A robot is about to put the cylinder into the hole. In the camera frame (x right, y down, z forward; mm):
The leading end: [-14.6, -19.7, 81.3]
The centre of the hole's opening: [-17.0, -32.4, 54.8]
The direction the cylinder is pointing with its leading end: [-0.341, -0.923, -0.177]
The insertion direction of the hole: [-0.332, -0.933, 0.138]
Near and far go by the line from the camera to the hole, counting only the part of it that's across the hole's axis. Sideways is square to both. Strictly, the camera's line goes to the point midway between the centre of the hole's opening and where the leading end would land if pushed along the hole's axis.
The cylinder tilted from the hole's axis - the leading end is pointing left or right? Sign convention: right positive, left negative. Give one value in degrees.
-2
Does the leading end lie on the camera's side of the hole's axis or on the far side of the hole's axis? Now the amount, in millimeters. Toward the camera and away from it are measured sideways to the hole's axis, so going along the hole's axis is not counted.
far side, 28.0 mm
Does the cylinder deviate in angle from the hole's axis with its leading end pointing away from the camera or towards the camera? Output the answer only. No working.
towards
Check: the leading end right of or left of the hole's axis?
right
